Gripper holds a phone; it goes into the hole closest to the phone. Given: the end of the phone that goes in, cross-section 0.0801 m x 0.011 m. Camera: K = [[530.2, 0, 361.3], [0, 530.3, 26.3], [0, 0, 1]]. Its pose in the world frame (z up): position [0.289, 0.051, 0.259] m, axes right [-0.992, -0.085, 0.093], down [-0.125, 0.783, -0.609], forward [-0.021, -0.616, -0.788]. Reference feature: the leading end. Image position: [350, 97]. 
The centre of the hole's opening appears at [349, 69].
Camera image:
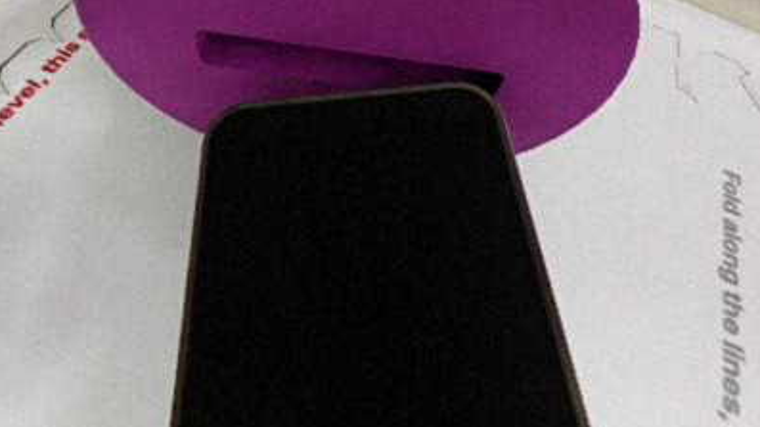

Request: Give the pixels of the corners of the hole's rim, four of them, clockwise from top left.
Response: [193, 29], [508, 74], [488, 104], [200, 63]

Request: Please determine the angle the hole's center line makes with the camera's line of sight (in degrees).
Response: 57

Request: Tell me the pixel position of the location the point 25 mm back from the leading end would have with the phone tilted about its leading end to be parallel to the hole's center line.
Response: [341, 183]

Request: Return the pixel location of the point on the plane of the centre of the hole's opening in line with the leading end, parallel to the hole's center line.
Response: [353, 78]

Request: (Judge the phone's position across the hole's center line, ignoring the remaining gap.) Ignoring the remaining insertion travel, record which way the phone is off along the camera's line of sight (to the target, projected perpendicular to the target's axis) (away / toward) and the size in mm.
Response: Away, 5 mm

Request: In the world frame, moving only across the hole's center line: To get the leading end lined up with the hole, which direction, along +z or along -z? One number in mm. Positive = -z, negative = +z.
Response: -5

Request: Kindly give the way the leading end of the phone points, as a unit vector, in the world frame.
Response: [0.17, -0.99, -0.02]

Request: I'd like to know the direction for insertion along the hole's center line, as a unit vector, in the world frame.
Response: [0.00, -1.00, 0.00]

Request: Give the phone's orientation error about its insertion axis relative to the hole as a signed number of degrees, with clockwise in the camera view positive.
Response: -10°

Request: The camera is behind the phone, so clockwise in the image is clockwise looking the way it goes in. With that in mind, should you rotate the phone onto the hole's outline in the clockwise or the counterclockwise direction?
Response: Rotate it in the clockwise direction.

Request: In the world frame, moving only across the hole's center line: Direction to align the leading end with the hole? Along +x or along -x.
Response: +x

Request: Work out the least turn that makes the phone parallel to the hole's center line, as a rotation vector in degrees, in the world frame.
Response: [-1, 0, -10]

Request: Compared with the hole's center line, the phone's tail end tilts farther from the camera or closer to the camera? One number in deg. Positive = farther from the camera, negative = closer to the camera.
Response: -1
